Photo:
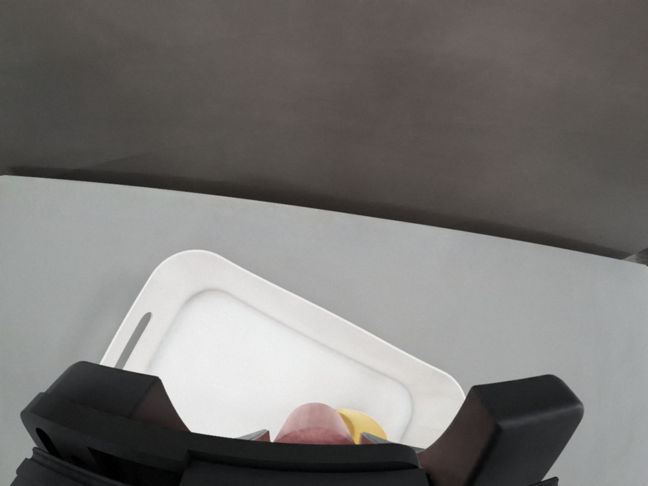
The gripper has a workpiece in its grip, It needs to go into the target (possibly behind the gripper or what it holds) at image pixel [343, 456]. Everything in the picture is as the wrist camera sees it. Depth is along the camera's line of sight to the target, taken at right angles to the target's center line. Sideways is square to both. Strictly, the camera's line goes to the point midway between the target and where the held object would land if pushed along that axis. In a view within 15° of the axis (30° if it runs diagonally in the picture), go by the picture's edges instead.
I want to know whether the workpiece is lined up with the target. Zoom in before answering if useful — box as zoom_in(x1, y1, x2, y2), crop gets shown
zoom_in(160, 216, 430, 486)
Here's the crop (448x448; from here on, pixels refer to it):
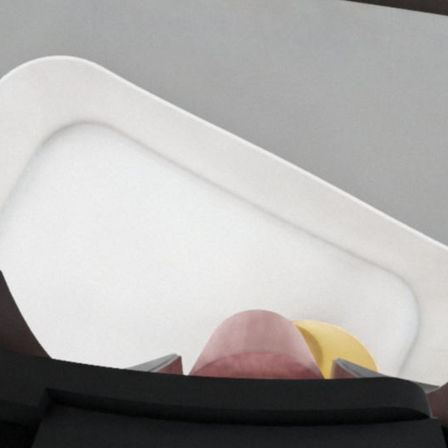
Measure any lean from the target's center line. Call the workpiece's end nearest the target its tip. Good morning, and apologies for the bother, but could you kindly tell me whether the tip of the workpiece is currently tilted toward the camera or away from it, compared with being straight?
Away
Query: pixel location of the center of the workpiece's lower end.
(257, 357)
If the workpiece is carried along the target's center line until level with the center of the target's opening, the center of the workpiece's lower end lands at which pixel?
(255, 354)
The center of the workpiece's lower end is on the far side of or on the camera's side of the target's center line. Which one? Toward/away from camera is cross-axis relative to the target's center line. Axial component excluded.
camera's side
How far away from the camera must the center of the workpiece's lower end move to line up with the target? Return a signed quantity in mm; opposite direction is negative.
31
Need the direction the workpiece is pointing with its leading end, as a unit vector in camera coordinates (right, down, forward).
[-0.02, 0.37, 0.93]
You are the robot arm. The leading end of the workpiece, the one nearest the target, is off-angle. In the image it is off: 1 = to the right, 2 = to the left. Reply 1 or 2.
1
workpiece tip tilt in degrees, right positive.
6
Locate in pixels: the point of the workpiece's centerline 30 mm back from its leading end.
(256, 371)
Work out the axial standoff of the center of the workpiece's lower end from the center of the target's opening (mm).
7 mm
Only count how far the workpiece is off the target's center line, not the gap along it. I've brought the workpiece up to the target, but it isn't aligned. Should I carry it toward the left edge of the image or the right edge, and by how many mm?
The right edge, 6 mm
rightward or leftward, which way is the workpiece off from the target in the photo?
leftward
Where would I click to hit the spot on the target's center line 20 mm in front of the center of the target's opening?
(313, 410)
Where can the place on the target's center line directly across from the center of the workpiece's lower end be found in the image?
(306, 402)
